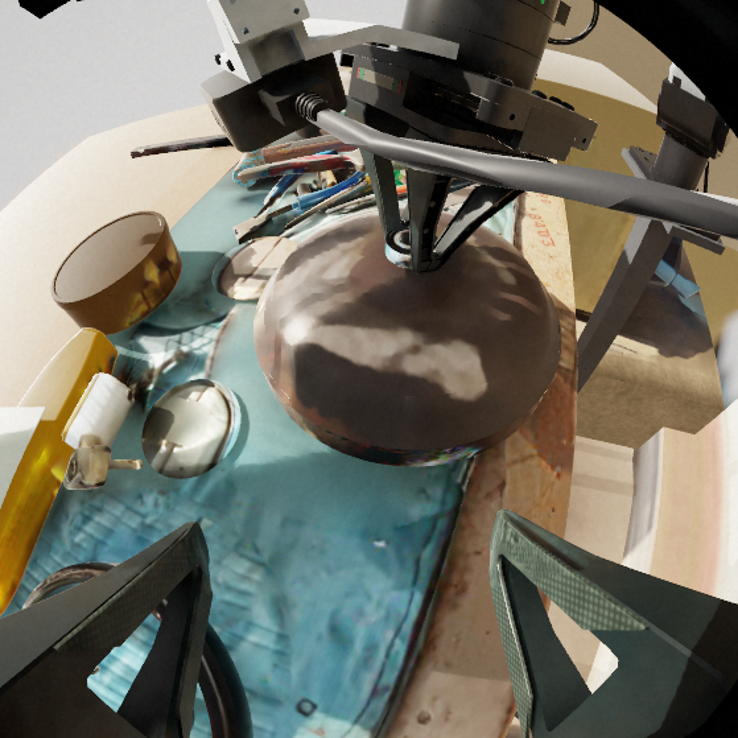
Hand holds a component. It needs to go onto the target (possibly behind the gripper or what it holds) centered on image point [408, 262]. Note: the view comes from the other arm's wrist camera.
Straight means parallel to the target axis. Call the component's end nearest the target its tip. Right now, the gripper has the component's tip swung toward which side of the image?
Left

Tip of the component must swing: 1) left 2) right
2

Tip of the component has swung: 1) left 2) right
1

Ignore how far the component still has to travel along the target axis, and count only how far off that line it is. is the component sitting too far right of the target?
yes

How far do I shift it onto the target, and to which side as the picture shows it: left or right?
1.3 mm to the left
